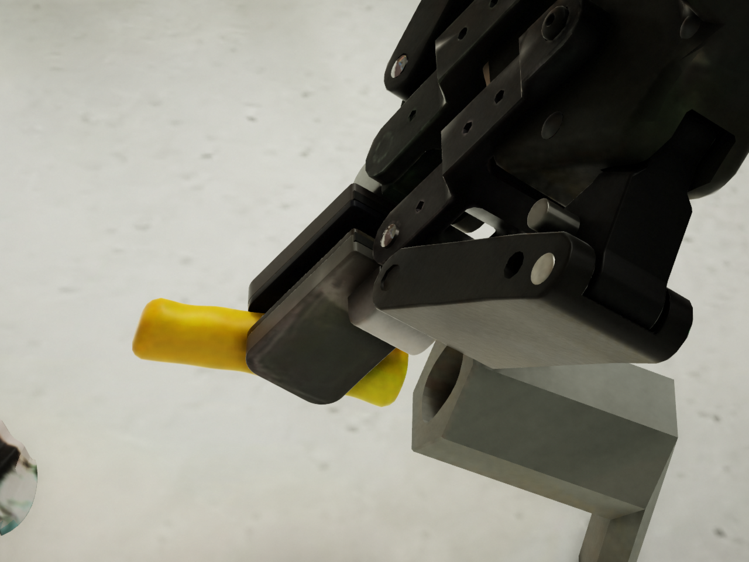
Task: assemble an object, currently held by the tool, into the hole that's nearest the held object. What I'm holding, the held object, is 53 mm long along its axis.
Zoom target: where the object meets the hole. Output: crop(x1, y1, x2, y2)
crop(100, 182, 480, 562)
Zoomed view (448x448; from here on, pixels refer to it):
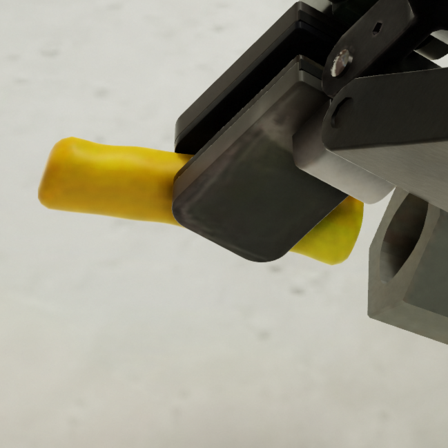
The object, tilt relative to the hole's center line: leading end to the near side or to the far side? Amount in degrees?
5 deg to the near side
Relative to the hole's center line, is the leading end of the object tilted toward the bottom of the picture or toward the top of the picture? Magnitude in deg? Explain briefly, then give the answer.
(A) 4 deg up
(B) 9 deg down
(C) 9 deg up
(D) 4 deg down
Leading end at [358, 229]
50 mm back along its center line: [62, 172]
If it were straight, that would be at [79, 130]
The difference has a component of 45.5 px toward the bottom of the picture
At about 6.19 px/mm, that's 45.5 / 6.19 = 7.4 mm
Its tail end leans asin(7.4 / 50) = 9° that way, so its leading end points toward the top of the picture
Answer: C
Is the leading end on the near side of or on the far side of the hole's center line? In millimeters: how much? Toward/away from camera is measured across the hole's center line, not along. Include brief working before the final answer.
Leading end at [358, 229], hole at [403, 232]
Gap along the axis ≈ 9.2 mm
Pushed straight in, it lands at [408, 246]
Its miss has a component of 9.4 px to the near side
Scale that way ≈ 1.89 px/mm
Offset = 9.4 / 1.89 = 5.0 mm
Answer: 5.0 mm to the near side
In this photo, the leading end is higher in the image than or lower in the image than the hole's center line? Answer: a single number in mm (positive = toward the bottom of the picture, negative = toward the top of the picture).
2.0
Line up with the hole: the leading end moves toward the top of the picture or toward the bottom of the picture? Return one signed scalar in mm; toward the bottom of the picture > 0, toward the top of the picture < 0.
-2.0
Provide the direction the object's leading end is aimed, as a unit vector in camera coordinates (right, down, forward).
[0.96, 0.19, 0.20]
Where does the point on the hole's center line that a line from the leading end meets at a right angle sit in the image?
[354, 214]
